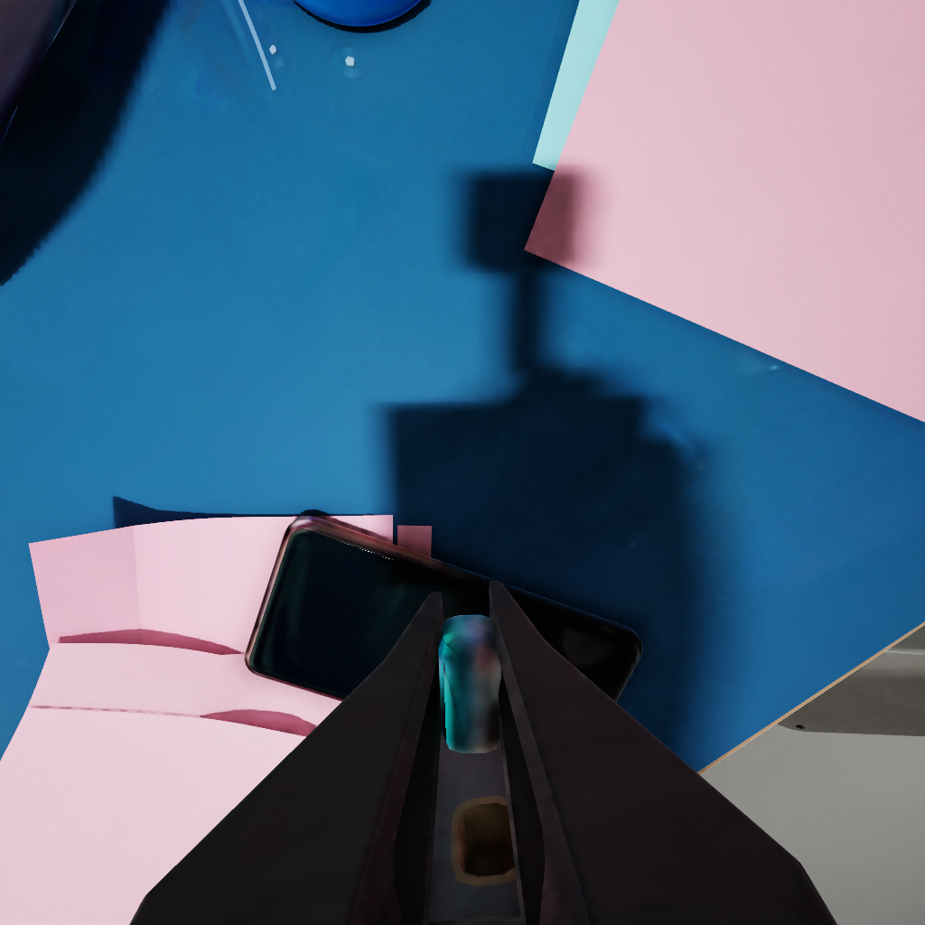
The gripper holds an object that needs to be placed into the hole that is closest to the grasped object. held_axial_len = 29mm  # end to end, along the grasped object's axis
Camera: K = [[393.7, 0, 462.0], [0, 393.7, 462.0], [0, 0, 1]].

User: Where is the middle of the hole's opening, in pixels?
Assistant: (486, 837)
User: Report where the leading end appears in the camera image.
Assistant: (472, 735)
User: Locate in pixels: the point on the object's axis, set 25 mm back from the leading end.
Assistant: (469, 637)
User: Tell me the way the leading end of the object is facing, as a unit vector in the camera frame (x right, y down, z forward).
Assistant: [0.03, 1.00, 0.08]
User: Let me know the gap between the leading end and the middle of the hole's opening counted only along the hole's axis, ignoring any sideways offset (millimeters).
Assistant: 32 mm
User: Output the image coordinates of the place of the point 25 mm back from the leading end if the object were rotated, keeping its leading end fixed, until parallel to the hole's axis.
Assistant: (459, 646)
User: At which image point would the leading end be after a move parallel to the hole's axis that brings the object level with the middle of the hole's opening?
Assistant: (487, 837)
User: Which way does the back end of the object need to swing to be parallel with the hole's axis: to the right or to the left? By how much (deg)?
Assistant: left, 6°
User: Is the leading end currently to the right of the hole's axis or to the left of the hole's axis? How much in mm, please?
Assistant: 0 mm
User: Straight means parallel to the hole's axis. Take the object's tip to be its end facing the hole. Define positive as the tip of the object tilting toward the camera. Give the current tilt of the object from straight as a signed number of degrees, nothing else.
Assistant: 7
